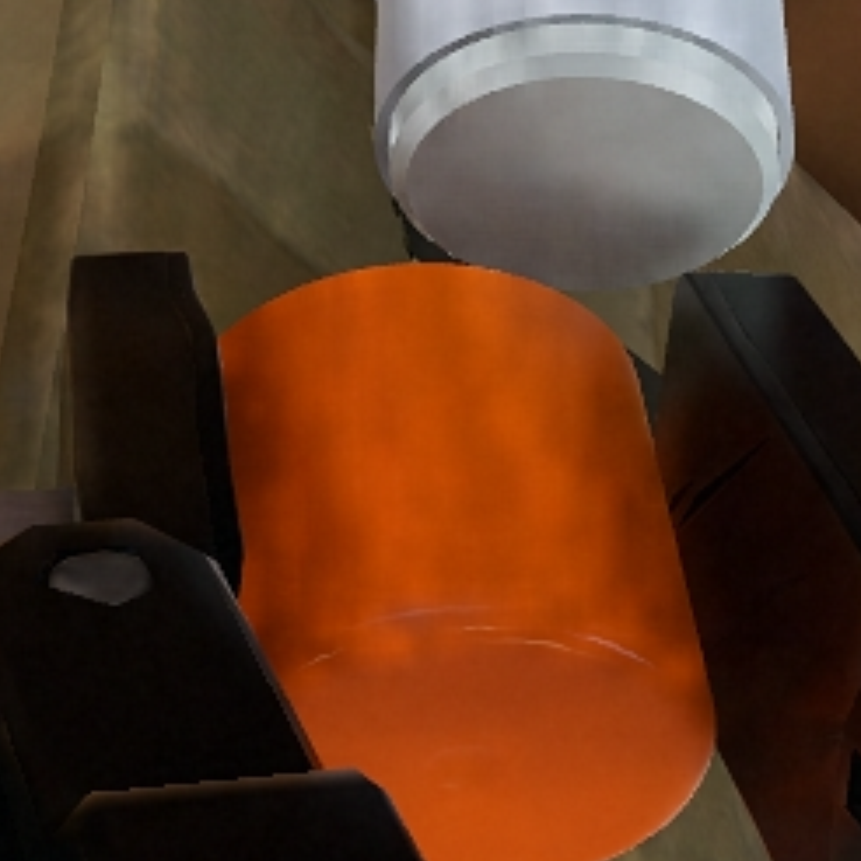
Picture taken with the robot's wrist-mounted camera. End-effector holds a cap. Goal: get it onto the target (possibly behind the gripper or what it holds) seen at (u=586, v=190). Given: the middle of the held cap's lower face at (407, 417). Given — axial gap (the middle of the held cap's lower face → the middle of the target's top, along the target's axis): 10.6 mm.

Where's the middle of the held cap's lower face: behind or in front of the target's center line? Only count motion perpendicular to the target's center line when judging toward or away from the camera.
Behind

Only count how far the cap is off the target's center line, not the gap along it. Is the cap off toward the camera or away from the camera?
away from the camera

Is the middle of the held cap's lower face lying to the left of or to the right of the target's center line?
Left

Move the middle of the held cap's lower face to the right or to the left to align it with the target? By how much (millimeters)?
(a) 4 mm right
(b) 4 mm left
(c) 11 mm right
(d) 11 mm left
c

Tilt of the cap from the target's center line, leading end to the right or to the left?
Left

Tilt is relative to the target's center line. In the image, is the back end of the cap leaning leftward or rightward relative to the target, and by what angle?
Rightward, 7°

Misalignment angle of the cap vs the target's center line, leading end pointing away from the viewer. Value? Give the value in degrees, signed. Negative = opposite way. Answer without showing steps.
7

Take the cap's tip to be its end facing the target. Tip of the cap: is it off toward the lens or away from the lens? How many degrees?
Away from the lens, 7°

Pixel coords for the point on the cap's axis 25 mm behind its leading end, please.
(452, 768)

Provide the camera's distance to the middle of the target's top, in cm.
17.2 cm

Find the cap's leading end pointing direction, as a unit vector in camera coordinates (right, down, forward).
[-0.01, -0.71, 0.71]

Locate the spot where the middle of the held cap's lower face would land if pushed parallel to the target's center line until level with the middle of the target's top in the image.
(410, 274)

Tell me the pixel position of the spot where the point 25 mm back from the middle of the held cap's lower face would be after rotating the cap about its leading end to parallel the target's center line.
(397, 798)
